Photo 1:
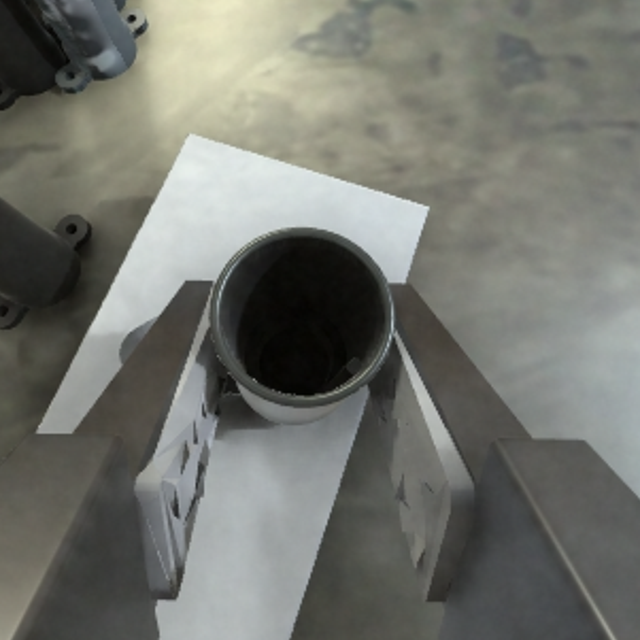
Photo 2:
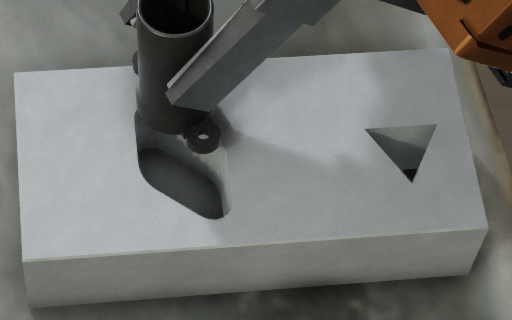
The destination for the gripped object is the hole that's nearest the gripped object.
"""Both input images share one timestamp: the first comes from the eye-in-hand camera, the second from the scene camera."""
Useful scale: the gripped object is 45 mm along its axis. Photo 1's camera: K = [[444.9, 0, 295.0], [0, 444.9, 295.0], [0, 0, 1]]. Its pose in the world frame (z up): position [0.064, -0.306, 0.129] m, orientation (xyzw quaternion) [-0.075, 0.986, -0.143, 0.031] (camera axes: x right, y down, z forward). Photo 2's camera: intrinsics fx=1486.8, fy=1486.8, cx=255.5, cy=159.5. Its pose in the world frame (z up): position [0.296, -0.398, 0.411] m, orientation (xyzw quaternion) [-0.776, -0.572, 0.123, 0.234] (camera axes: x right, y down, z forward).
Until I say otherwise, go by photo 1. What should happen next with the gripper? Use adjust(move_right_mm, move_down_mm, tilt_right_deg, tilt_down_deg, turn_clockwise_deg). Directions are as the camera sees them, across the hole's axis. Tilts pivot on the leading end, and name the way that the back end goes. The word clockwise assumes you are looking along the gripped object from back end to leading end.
adjust(-16.8, -5.9, -4, 0, 0)
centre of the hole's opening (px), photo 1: x=219, y=342
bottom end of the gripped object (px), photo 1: x=293, y=366
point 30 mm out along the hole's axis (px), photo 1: x=180, y=308
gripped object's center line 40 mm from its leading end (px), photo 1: x=301, y=321
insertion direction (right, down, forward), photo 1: [0.04, 0.29, 0.96]
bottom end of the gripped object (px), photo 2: x=175, y=102
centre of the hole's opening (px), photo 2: x=182, y=159
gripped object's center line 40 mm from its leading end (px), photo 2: x=175, y=17
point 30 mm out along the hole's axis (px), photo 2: x=186, y=105
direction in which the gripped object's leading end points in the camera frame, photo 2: [-0.04, 0.55, 0.83]
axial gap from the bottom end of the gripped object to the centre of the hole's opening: 3.8 mm
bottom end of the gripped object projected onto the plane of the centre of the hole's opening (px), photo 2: x=175, y=108
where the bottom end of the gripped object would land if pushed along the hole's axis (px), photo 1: x=294, y=368
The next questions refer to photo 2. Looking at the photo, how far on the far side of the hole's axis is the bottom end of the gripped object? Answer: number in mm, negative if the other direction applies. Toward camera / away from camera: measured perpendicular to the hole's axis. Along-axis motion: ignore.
+17.5
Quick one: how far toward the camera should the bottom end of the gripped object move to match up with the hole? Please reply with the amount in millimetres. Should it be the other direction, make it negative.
+17.5
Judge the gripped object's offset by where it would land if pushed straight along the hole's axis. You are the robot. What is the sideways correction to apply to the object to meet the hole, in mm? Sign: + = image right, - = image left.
+3.0 mm
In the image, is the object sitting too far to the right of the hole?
No
